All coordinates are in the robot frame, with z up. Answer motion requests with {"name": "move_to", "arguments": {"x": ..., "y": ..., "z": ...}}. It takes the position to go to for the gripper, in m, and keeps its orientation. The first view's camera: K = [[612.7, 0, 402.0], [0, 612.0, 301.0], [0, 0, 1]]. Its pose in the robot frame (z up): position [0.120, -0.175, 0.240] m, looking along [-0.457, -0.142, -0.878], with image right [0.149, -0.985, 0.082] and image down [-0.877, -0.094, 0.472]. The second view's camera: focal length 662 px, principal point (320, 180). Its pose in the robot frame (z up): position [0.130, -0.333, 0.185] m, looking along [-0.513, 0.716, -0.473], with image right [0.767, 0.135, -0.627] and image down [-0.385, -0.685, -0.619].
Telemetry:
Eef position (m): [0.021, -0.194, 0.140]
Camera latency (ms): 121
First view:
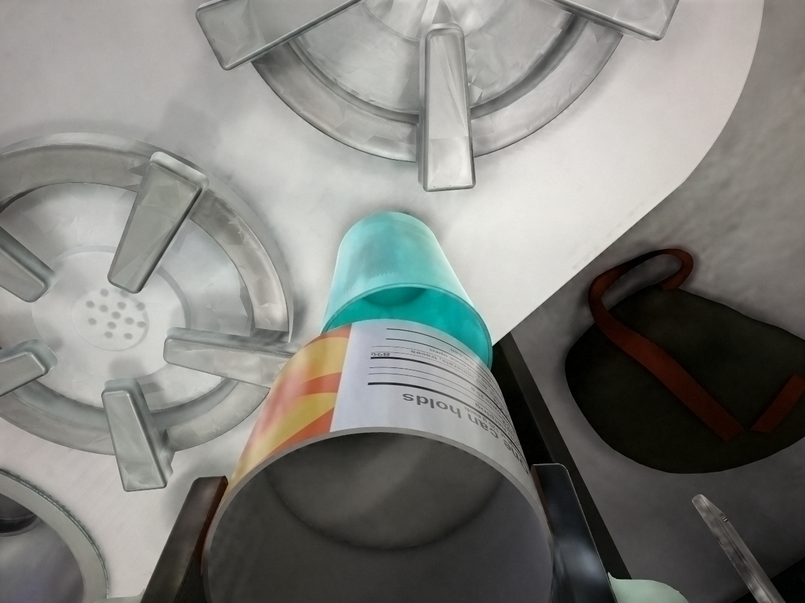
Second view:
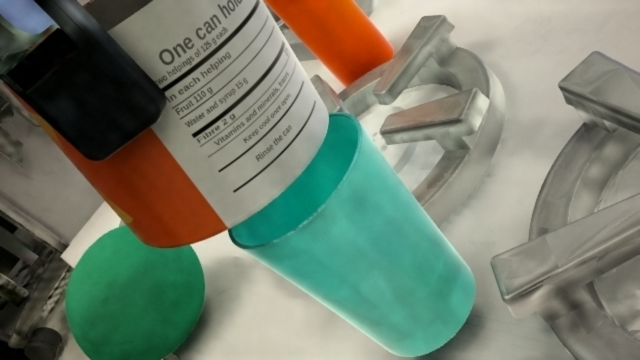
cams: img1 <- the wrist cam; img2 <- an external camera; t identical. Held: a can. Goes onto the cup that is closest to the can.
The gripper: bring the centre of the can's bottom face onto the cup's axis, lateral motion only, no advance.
{"name": "move_to", "arguments": {"x": 0.037, "y": -0.198, "z": 0.140}}
